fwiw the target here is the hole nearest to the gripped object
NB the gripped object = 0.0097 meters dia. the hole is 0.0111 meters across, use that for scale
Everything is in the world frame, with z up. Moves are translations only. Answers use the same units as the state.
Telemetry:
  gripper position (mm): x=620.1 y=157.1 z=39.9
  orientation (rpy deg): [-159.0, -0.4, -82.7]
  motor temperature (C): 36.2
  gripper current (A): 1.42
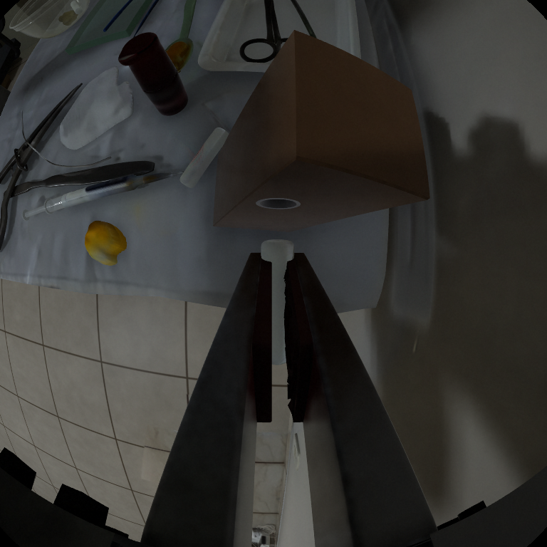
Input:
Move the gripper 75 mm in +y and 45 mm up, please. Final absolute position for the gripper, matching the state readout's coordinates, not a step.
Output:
x=620.1 y=232.1 z=84.9
